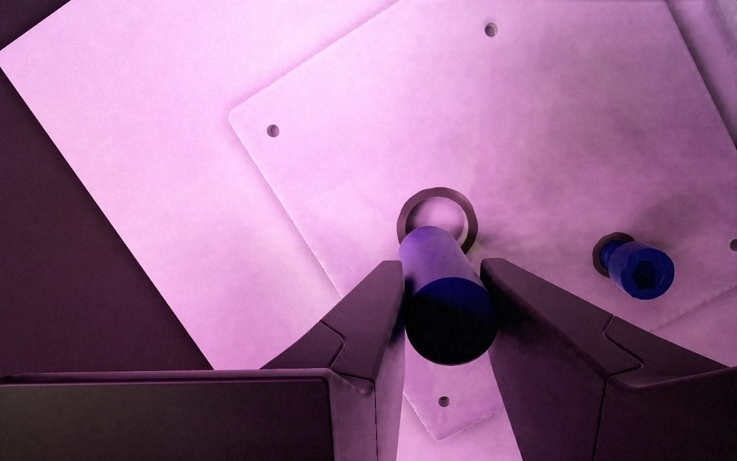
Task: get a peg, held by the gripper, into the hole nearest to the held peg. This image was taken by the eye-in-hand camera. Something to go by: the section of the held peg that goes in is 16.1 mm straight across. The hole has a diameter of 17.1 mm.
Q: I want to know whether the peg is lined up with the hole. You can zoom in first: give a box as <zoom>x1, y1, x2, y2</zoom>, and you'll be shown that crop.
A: <zoom>330, 170, 520, 360</zoom>
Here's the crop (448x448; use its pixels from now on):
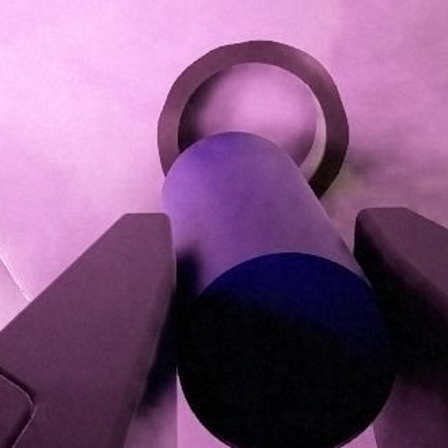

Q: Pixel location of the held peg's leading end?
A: (233, 202)

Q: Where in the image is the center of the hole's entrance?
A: (252, 136)

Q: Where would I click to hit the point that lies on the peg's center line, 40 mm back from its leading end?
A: (275, 319)

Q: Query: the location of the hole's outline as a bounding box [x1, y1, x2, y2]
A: [178, 63, 326, 208]

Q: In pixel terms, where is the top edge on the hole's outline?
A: (254, 62)

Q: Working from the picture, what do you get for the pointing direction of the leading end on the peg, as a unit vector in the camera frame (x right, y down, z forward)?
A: [0.02, -0.19, 0.98]

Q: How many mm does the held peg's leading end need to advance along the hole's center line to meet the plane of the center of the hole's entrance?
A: Unclear from nearly end-on: about 0 to 10 mm. A side view would settle it.

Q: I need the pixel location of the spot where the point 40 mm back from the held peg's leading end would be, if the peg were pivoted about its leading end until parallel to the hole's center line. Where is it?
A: (274, 324)

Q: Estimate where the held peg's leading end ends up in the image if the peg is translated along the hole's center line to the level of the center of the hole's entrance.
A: (228, 187)

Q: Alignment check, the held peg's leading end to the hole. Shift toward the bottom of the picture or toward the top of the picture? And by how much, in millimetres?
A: Up, 6.0 mm

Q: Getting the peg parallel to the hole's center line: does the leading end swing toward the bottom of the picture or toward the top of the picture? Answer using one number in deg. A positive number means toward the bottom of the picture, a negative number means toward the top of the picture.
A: -1

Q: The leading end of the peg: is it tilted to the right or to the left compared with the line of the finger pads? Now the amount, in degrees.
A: 0 deg

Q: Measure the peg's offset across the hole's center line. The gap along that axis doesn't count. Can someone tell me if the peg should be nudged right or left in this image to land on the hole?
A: It should be nudged right.

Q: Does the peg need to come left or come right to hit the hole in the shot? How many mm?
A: Right, 2.6 mm
